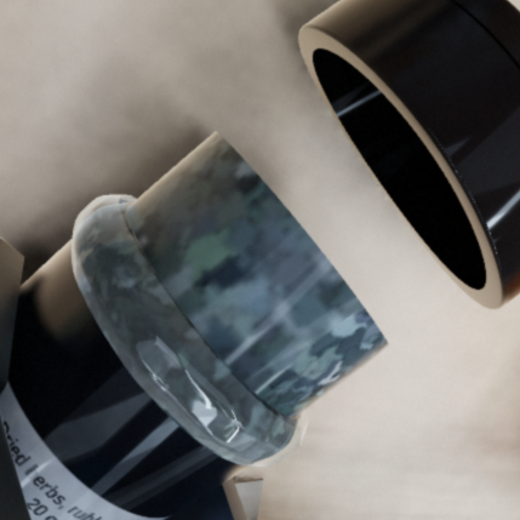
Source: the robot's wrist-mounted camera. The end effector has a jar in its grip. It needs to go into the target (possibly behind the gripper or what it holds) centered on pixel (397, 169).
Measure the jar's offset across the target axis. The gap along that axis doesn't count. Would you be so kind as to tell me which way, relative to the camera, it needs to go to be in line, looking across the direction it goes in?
Toward the camera

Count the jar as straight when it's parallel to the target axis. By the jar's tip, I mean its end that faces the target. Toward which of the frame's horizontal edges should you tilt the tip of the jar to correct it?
Toward the bottom edge

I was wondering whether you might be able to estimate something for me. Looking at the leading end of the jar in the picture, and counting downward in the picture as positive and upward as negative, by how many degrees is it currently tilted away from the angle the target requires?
-4.5°

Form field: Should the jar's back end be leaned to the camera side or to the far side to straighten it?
The back end should be leaned 2.6° to the far side.

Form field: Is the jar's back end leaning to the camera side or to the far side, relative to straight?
The back end leans 2.6° to the camera side.

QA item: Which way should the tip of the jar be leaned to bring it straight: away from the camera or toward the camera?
The tip should be leaned 2.6° toward the camera.
